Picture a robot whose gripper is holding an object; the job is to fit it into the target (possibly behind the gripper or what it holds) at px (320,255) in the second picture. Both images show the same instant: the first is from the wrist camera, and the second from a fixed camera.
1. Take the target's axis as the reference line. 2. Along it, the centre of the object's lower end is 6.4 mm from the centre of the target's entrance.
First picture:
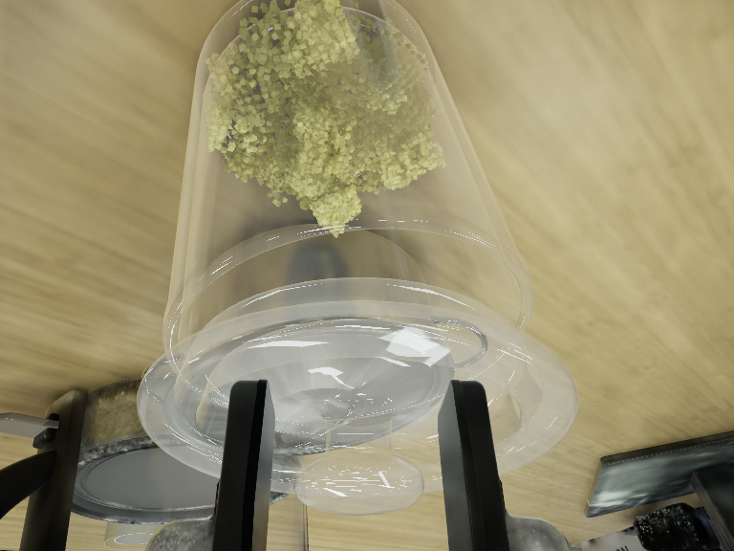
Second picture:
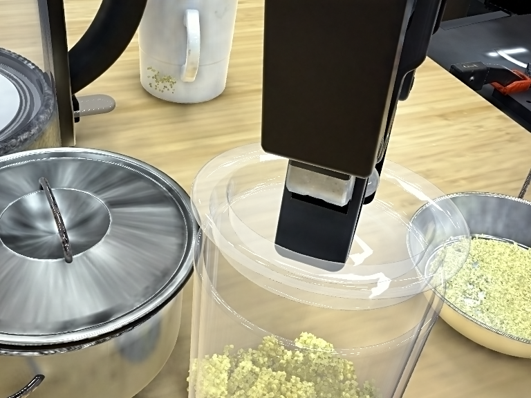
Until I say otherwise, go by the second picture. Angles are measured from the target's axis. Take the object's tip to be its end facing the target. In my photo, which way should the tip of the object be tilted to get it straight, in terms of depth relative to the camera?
Away from the camera
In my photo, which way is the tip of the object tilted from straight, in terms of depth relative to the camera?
Toward the camera
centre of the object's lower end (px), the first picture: [358, 371]
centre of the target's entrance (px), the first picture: [355, 346]
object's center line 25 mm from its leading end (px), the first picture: [359, 481]
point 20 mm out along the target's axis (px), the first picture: [367, 426]
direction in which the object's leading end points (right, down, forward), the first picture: [-0.01, -0.80, 0.60]
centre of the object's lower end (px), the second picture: [322, 240]
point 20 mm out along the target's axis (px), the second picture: [331, 209]
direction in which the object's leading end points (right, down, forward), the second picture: [-0.15, 0.86, 0.49]
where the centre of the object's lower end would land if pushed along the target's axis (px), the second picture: [319, 254]
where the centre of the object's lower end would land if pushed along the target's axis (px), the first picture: [355, 347]
